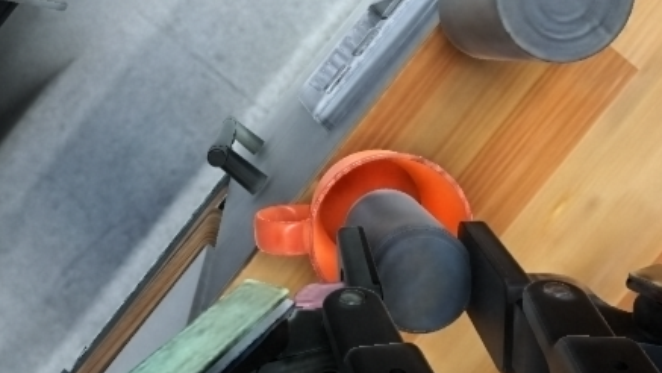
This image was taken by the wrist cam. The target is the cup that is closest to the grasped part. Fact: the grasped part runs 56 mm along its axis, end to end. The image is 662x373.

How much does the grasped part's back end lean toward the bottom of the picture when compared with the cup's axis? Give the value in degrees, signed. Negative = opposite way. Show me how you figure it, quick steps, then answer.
Leading end at (385, 230)
50 mm back along its center line: (418, 277)
If it were straight, that would be at (427, 288)
The difference has a component of 10.5 px toward the top of the picture
At about 3.86 px/mm, that's 10.5 / 3.86 = 2.7 mm
Its back end leans asin(2.7 / 50) = 3° that way, so its leading end points toward the bottom of the picture
Answer: -3

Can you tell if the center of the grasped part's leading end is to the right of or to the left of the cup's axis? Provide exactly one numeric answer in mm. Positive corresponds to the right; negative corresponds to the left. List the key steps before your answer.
Leading end at (385, 230), cup at (391, 235)
Gap along the axis ≈ 9.3 mm
Pushed straight in, it lands at (379, 223)
Its miss has a component of 11.6 px to the left
Scale that way ≈ 2.87 px/mm
Offset = 11.6 / 2.87 = 4.0 mm
Answer: -4.0

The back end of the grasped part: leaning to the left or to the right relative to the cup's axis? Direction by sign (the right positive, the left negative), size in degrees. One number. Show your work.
Leading end at (385, 230)
50 mm back along its center line: (418, 277)
If it were straight, that would be at (427, 288)
The difference has a component of 9.4 px to the left
At about 3.94 px/mm, that's 9.4 / 3.94 = 2.4 mm
Its back end leans asin(2.4 / 50) = 3° that way, so its leading end points to the right
Answer: -3

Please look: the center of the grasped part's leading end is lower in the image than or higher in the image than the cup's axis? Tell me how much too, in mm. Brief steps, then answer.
Leading end at (385, 230), cup at (391, 235)
Gap along the axis ≈ 9.3 mm
Pushed straight in, it lands at (379, 223)
Its miss has a component of 12.9 px toward the top of the picture
Scale that way ≈ 2.82 px/mm
Offset = 12.9 / 2.82 = 4.6 mm
Answer: Higher, 4.6 mm
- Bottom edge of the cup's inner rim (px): (389, 311)
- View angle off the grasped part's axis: 16°
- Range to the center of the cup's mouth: 22.4 cm
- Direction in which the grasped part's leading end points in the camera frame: [0.00, -0.05, 1.00]
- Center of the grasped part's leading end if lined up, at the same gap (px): (397, 244)
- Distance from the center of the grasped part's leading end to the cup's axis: 6.1 mm
